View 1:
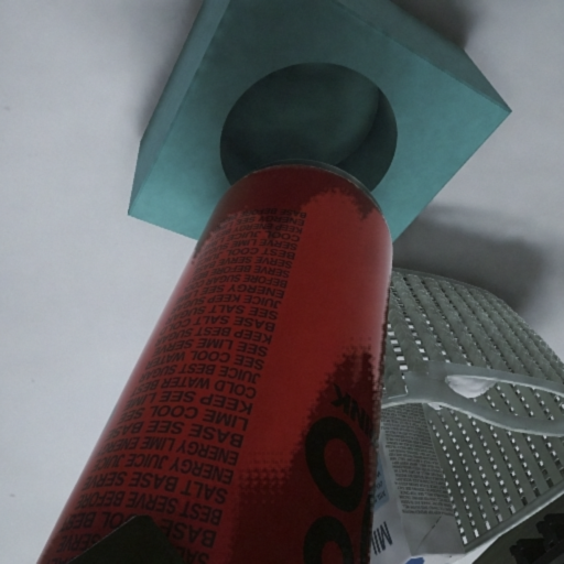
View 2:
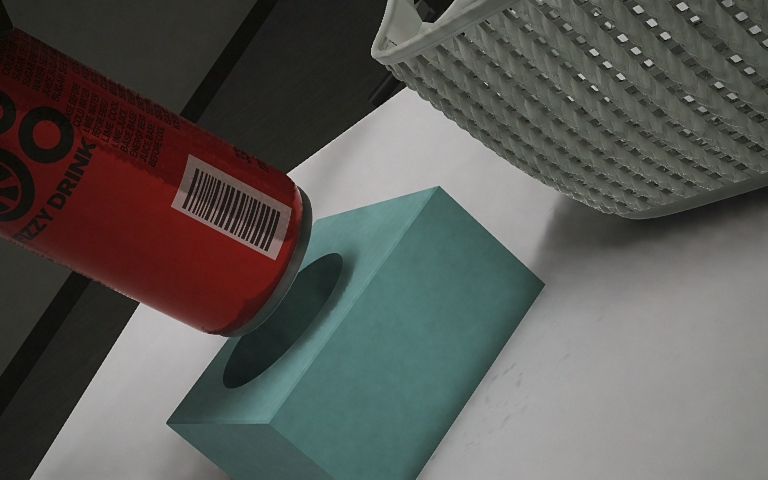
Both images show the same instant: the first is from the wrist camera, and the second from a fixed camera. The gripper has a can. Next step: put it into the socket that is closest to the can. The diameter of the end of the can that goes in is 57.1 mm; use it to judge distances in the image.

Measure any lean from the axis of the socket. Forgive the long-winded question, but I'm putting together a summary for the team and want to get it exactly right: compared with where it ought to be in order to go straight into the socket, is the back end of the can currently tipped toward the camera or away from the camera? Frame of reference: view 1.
Toward
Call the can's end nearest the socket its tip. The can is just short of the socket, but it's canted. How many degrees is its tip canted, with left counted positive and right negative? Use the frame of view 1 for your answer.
-15°
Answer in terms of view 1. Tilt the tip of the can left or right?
Left
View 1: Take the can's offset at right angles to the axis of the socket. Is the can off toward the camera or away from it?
away
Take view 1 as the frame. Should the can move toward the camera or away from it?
toward
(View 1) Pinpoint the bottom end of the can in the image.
(303, 230)
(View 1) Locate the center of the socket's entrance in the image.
(309, 150)
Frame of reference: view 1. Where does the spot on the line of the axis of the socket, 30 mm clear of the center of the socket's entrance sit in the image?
(322, 205)
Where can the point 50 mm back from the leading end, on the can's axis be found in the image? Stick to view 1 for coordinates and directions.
(271, 345)
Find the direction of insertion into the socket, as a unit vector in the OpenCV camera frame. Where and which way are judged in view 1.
[-0.09, -0.70, 0.70]
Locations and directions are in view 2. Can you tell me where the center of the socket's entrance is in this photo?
(282, 319)
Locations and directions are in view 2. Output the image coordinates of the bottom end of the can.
(265, 263)
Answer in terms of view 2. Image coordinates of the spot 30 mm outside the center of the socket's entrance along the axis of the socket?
(215, 262)
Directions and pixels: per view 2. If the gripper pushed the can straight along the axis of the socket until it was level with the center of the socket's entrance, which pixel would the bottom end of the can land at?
(311, 303)
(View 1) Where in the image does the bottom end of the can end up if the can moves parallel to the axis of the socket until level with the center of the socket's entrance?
(296, 193)
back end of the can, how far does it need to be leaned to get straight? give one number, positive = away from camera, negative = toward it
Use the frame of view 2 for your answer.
+10°
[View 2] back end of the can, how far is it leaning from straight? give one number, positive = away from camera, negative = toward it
-10°
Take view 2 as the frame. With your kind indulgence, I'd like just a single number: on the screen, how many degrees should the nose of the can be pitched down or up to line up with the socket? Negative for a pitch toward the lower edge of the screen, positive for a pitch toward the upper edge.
-13°
